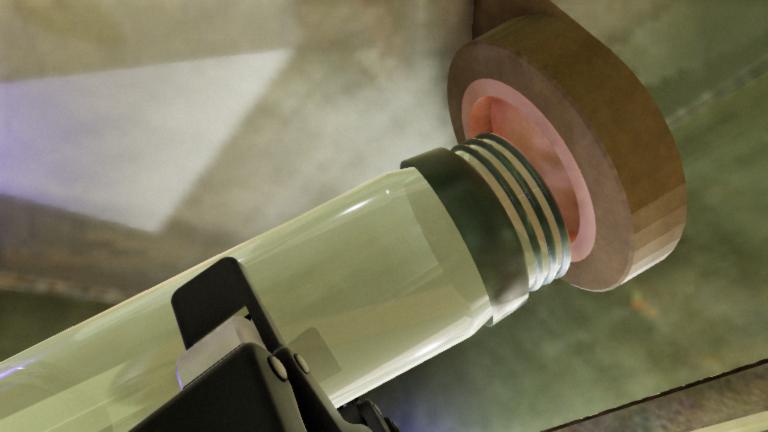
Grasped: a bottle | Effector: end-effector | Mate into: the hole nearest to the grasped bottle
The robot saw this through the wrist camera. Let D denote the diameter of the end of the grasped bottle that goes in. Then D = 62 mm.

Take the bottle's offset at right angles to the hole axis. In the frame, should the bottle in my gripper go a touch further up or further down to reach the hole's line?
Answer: up

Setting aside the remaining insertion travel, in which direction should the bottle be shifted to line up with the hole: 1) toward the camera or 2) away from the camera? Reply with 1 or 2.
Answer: 1

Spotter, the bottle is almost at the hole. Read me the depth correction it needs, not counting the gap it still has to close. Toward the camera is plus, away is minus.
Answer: +2.8 mm

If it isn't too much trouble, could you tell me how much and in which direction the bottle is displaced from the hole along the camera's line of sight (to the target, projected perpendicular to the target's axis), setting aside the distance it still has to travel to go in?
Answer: 2.8 mm away from the camera

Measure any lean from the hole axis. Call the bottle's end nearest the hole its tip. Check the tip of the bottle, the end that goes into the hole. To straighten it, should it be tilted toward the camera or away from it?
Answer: Toward the camera

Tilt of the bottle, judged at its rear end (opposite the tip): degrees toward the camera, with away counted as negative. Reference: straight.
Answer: 2°

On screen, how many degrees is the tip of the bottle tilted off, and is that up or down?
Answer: 3°, down

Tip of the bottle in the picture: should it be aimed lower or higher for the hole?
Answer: higher

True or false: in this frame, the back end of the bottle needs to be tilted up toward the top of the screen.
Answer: False
